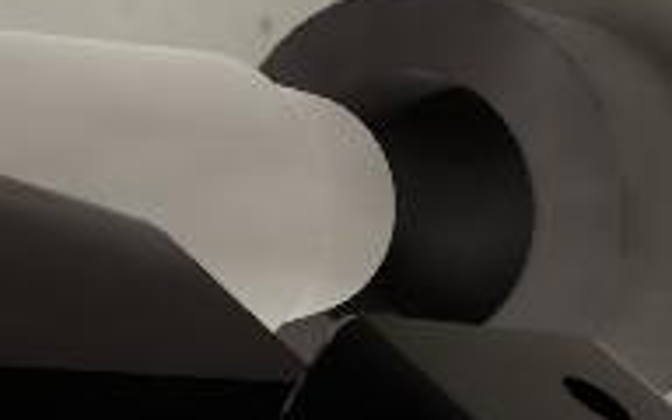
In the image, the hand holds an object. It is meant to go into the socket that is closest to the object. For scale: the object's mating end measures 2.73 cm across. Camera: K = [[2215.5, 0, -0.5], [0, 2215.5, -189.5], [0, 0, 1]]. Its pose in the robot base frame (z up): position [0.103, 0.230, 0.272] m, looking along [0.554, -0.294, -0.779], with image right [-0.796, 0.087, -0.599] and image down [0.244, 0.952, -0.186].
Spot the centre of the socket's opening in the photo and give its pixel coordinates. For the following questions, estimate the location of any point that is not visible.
(404, 208)
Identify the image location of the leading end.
(301, 202)
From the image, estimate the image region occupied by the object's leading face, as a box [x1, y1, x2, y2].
[209, 93, 399, 312]
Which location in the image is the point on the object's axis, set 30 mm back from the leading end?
(155, 204)
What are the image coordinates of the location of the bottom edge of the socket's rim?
(395, 349)
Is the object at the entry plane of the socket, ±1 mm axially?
No
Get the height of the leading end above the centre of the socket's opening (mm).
13.5 mm
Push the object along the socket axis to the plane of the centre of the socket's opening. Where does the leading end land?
(359, 207)
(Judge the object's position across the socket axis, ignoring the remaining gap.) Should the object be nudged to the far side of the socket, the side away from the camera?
No
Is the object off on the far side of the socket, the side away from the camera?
Yes
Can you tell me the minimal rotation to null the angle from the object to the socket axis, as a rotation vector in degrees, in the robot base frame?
[3, 0, 0]
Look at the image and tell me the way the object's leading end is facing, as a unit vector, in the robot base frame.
[-0.01, -0.05, -1.00]
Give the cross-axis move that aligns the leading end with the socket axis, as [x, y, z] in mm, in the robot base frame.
[-5.8, 1.0, 0.0]
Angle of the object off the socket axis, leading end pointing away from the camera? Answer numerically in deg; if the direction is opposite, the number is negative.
0
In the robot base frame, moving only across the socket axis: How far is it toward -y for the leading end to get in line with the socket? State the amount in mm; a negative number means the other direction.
-1.0
